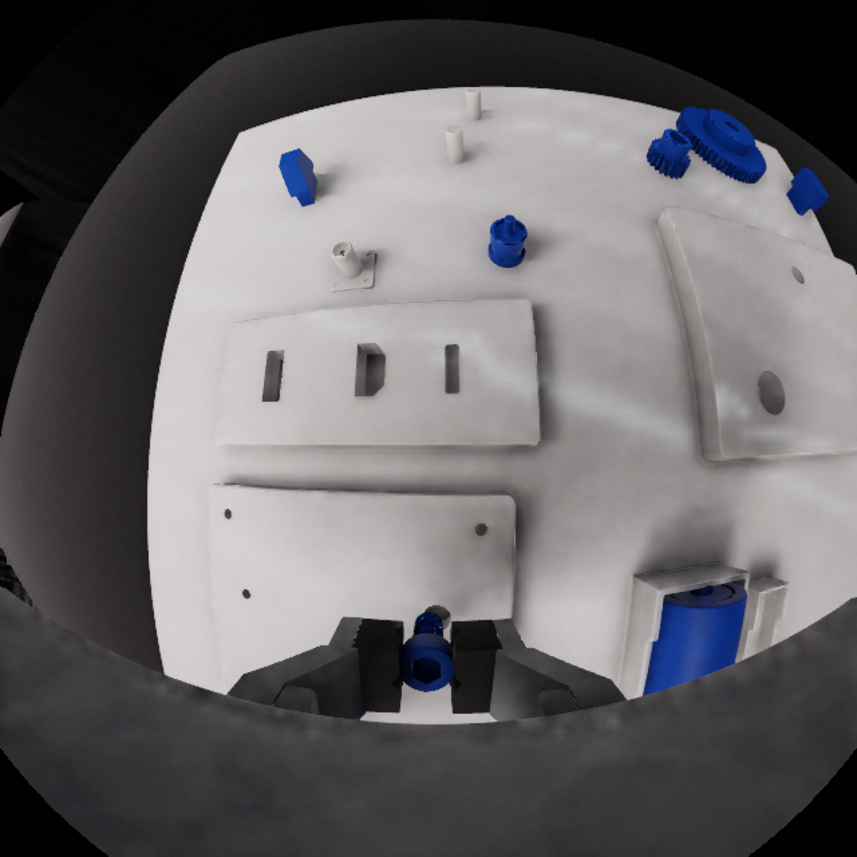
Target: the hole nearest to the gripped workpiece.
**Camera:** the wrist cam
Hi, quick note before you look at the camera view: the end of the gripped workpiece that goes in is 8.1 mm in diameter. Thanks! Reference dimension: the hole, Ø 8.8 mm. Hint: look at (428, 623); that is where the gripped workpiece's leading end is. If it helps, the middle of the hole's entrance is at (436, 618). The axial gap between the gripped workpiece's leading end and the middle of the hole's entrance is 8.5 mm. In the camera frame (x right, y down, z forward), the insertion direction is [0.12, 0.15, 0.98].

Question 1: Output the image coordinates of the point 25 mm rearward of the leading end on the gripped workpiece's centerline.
(426, 663)
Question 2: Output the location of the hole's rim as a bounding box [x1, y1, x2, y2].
[422, 605, 450, 630]
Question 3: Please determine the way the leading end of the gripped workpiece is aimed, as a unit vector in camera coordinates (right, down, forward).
[0.02, 0.13, 0.99]
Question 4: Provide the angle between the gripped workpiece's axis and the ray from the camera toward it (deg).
23.2 degrees
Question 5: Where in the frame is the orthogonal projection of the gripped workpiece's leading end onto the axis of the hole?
(433, 628)
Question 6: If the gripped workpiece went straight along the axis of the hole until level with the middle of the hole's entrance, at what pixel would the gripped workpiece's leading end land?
(432, 613)
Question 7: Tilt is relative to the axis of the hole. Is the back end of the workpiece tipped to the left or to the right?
right
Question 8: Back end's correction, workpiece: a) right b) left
b
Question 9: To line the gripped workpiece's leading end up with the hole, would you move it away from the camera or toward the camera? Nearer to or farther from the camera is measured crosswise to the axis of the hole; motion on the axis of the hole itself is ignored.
Away
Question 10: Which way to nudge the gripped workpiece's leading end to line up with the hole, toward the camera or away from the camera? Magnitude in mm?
Away, 1.1 mm
